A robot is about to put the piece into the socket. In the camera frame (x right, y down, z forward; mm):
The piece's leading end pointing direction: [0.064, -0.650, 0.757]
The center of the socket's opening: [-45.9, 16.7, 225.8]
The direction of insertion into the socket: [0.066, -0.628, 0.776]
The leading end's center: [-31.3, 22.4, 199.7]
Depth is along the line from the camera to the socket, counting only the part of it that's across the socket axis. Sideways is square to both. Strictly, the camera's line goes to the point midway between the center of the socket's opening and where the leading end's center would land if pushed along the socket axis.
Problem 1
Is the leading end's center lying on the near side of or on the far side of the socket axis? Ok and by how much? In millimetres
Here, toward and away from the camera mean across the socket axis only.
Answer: near side, 16.5 mm
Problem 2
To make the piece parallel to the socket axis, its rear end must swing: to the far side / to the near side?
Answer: near side
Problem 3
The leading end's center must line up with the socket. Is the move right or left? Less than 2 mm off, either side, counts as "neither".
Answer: left
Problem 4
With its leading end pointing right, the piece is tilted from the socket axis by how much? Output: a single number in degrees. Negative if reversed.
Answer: -1
